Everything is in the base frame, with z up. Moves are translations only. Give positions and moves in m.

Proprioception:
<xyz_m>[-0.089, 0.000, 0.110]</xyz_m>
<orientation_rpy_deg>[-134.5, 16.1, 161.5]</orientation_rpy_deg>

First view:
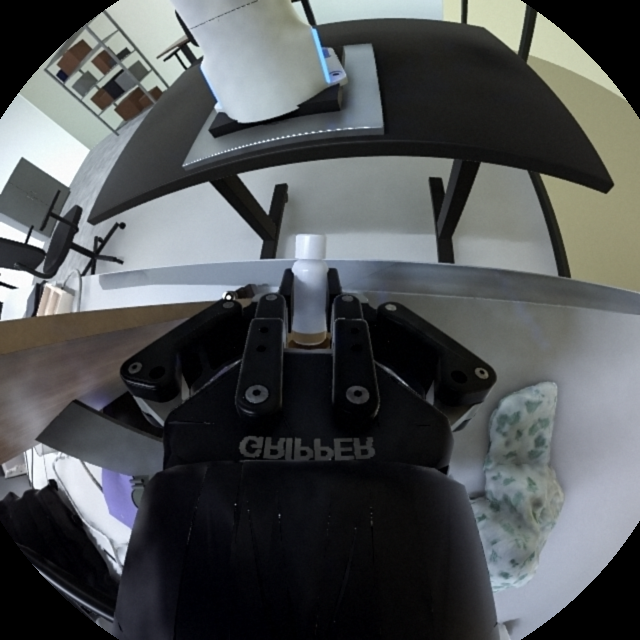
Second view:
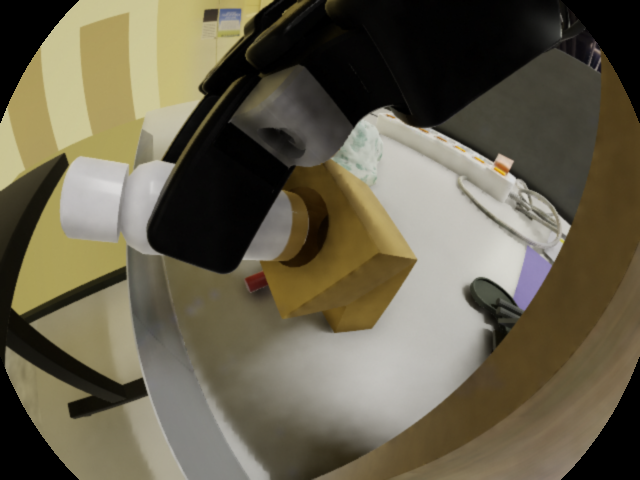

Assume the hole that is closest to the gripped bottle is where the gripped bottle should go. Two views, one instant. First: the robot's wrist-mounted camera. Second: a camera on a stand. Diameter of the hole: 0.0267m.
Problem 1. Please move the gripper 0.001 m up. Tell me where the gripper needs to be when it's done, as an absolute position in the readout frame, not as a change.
[-0.089, 0.000, 0.111]
